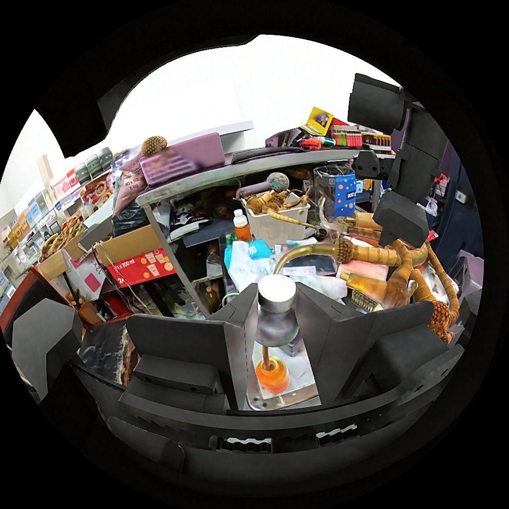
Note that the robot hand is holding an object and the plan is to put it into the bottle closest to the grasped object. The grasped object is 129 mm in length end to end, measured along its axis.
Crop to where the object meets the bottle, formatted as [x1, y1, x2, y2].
[230, 310, 330, 410]
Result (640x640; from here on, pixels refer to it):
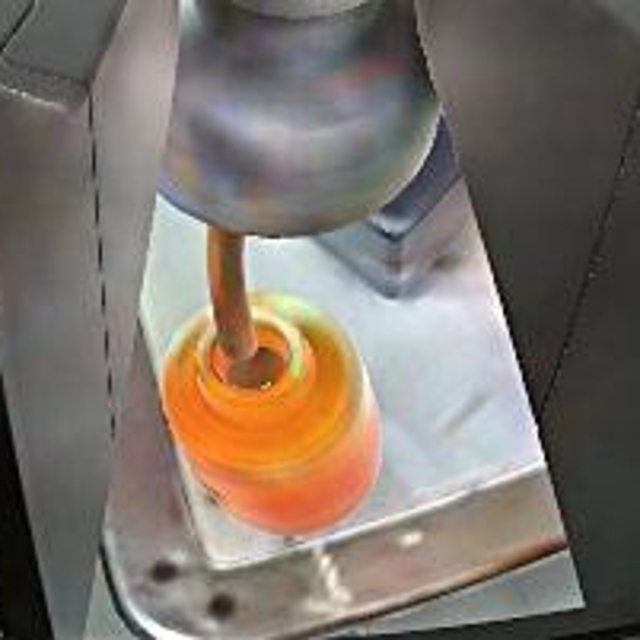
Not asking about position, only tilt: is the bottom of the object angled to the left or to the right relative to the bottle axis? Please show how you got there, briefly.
Bottom at (237, 346)
50 mm back along its center line: (250, 229)
If it were straight, that would be at (194, 245)
The difference has a component of 57.3 px to the right
At about 7.14 px/mm, that's 57.3 / 7.14 = 8.0 mm
Its tail end leans asin(8.0 / 50) = 9° that way, so its bottom points to the left
Answer: left
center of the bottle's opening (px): (250, 353)
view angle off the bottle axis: 18°
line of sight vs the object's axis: 20°
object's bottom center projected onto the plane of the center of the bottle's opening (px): (246, 368)
